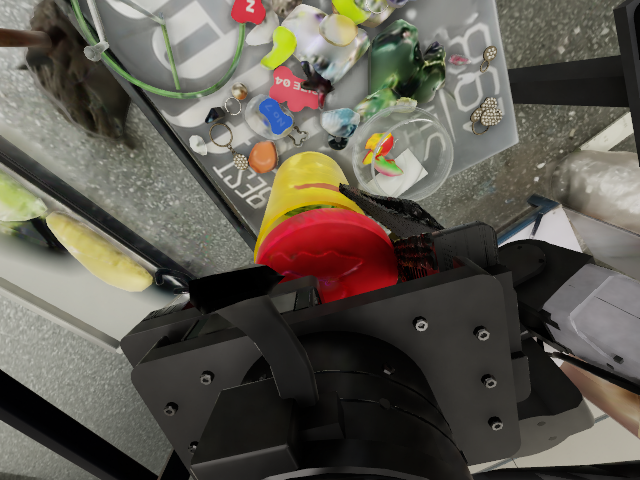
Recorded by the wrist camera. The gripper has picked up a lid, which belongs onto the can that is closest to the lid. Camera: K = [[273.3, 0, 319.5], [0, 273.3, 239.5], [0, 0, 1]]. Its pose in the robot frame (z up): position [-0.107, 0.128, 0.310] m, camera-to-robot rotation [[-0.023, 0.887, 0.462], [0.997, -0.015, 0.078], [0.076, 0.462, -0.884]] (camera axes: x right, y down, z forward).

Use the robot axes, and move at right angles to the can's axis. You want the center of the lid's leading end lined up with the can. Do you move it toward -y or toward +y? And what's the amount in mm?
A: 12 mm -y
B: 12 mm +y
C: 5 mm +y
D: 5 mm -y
D

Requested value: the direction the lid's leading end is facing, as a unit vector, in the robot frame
[-0.13, -0.02, -0.99]

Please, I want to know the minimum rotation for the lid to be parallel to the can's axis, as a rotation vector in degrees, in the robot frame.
[1, -8, 0]

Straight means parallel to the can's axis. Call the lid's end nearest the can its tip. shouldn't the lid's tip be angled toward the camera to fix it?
no

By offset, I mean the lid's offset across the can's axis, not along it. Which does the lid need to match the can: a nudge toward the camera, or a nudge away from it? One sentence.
It needs a nudge toward the camera.

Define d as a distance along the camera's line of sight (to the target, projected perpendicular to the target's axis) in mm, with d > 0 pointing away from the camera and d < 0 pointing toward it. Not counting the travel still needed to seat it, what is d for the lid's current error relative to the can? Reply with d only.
2
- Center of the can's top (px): (317, 260)
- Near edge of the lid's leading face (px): (317, 209)
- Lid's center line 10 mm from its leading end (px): (327, 279)
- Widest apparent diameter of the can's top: 126 px
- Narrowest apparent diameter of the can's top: 107 px
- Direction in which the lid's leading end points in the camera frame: [-0.09, -0.57, 0.81]
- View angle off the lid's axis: 42 degrees
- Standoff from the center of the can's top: 9 mm
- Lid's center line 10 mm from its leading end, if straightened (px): (327, 278)
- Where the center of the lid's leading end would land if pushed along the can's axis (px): (324, 261)
